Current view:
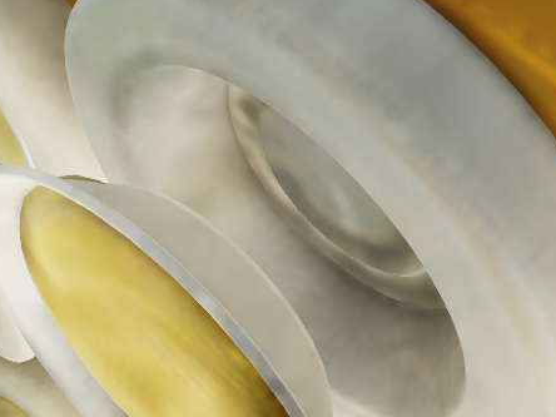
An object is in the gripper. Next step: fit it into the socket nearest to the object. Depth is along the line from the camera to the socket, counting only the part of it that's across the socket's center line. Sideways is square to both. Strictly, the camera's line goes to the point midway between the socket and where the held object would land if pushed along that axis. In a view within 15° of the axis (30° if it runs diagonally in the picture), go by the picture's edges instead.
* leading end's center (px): (210, 308)
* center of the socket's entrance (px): (282, 250)
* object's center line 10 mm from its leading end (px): (164, 354)
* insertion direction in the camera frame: [0.67, -0.52, 0.54]
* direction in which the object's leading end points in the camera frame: [0.63, -0.51, 0.58]
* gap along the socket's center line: 15.3 mm
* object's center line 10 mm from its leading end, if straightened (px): (162, 354)
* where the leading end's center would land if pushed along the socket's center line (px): (277, 242)
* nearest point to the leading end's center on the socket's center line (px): (215, 315)
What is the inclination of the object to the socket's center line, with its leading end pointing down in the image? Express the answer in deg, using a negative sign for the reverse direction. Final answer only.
-1.5
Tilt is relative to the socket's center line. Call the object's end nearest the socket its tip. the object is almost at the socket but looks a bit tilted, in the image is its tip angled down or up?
its tip is angled up.
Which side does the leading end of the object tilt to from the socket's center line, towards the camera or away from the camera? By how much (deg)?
3.0 deg away
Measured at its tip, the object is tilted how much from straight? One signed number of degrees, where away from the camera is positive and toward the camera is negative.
+3.0°
